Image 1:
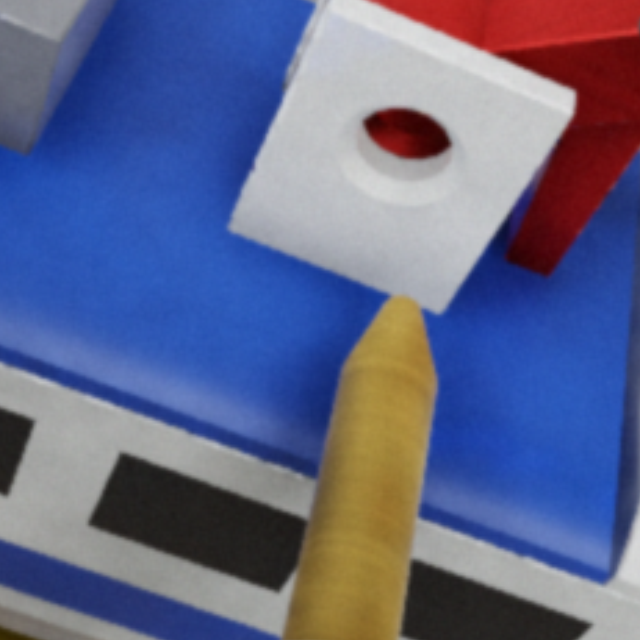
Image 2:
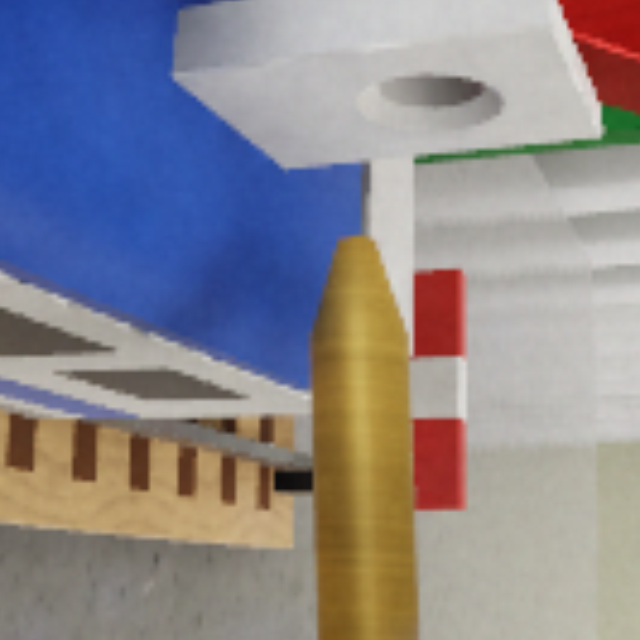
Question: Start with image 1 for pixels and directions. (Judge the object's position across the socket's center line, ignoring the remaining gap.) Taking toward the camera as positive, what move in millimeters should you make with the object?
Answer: 8.5 mm

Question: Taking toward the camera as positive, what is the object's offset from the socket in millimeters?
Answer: -8.5 mm

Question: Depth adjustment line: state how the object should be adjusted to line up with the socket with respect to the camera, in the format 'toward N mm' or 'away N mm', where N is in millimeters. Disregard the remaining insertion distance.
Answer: toward 8.5 mm

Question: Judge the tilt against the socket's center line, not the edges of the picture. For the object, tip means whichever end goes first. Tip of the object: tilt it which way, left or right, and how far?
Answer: 2° to the right

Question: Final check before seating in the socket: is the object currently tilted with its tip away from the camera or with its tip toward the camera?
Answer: It is tilted with its tip 3° away from the camera.

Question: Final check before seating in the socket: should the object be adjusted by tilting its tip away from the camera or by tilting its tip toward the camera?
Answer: It should be adjusted by tilting its tip 3° toward the camera.

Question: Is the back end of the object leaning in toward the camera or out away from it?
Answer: toward

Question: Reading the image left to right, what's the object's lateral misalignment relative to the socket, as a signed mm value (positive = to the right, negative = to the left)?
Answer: +3.4 mm

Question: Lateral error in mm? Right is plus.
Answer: 3.4 mm

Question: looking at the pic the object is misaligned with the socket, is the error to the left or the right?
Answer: to the right
